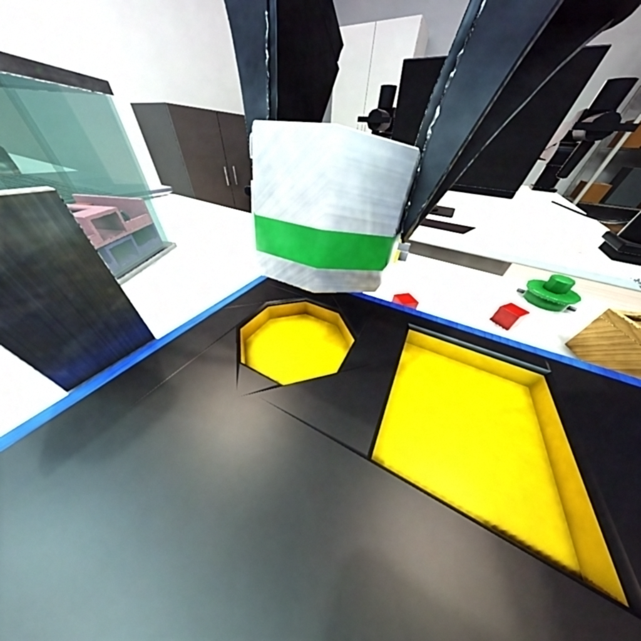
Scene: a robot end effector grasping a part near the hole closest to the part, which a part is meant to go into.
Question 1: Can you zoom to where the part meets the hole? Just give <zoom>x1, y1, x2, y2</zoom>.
<zoom>50, 80, 440, 470</zoom>
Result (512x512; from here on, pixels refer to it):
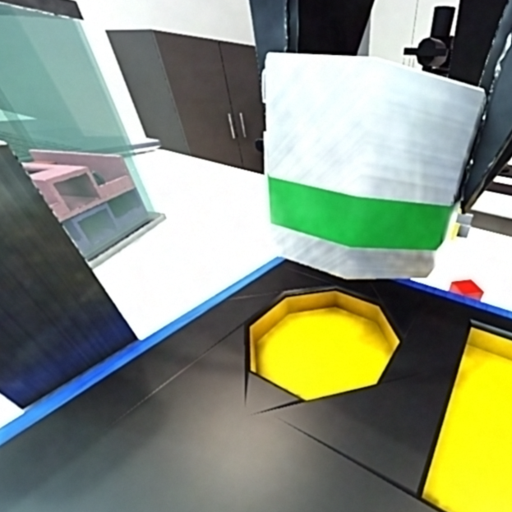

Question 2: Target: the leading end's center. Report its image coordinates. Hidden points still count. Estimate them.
(355, 244)

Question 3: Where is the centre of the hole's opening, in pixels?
(324, 330)

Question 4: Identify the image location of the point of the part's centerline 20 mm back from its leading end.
(368, 151)

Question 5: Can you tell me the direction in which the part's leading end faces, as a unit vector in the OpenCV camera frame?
[-0.14, 0.84, 0.52]

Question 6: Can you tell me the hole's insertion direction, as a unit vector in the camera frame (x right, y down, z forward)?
[-0.05, 0.75, 0.65]

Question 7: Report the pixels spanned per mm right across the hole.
3.3

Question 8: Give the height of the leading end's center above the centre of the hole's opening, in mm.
27.0 mm

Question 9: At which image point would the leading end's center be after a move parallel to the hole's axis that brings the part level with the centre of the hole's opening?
(350, 323)

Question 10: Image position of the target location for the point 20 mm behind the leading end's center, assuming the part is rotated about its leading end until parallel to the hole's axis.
(360, 152)

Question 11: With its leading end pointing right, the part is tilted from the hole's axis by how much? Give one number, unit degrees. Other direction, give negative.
-6

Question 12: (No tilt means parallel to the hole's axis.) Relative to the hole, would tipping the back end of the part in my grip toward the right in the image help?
No

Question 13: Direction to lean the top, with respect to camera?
Toward the camera.

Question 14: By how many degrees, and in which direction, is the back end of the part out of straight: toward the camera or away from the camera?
9°, away from the camera

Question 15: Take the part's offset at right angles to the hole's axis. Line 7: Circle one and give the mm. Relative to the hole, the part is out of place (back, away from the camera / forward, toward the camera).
Back, away from the camera, 3.1 mm

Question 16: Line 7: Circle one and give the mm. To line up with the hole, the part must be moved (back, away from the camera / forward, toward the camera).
Forward, toward the camera, 3.1 mm

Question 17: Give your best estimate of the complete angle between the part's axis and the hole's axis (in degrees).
11 degrees
